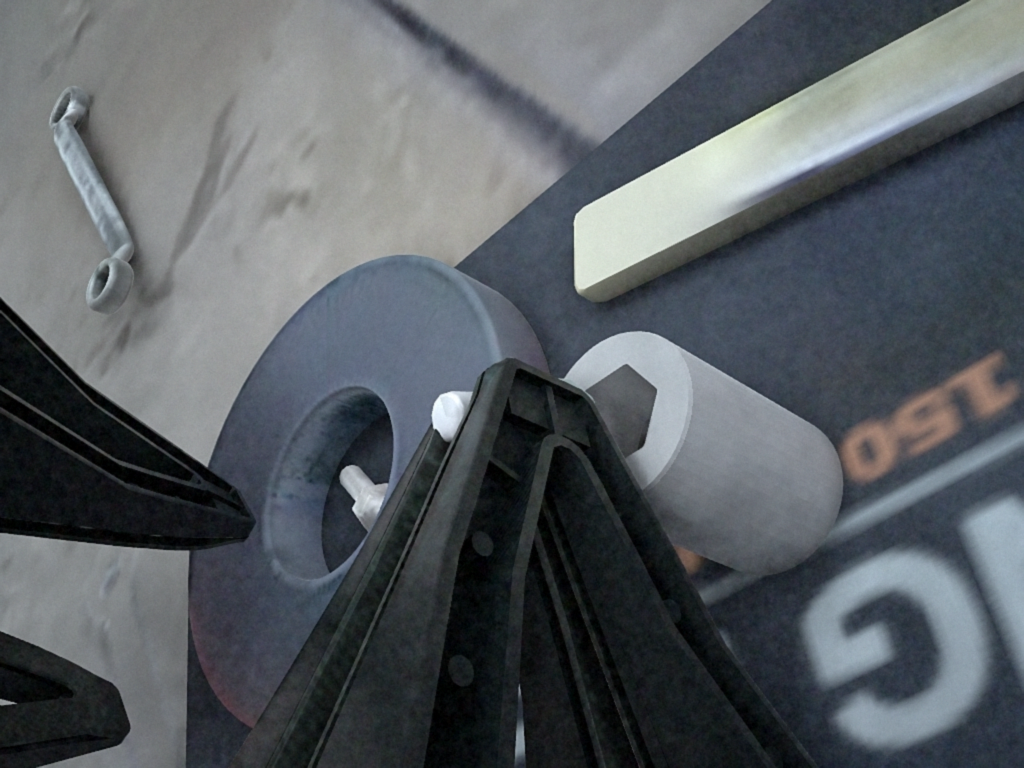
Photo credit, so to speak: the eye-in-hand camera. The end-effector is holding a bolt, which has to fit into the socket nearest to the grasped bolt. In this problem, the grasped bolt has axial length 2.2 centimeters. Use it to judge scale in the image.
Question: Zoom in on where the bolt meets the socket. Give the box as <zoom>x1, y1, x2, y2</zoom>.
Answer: <zoom>400, 290, 770, 660</zoom>
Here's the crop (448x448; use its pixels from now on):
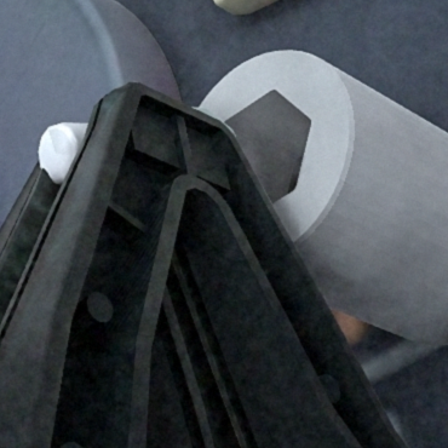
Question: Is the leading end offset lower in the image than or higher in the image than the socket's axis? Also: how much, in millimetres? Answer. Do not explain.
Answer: 2.1 mm lower
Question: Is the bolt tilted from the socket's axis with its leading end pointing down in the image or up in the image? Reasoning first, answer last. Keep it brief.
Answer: Leading end at (210, 153)
20 mm back along its center line: (67, 154)
If it were straight, that would be at (75, 89)
The difference has a component of 62.0 px down in the image
At about 10.25 px/mm, that's 62.0 / 10.25 = 6.0 mm
Its back end leans asin(6.0 / 20) = 17° that way, so its leading end points up in the image
So: up
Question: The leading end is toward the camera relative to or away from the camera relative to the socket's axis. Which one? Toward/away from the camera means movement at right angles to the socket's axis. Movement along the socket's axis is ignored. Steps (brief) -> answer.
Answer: Leading end at (210, 153), socket at (257, 154)
Gap along the axis ≈ 2.6 mm
Pushed straight in, it lands at (226, 161)
Its miss has a component of 25.2 px away from the camera
Scale that way ≈ 6.56 px/mm
Offset = 25.2 / 6.56 = 3.8 mm
So: away
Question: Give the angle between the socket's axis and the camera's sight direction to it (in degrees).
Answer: 45
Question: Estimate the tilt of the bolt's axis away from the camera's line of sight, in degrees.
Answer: 44
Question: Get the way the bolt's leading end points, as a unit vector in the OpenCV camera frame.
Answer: [0.73, 0.01, 0.68]
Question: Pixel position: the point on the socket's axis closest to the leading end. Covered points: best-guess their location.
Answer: (241, 147)
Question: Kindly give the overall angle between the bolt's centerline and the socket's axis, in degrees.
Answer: 19
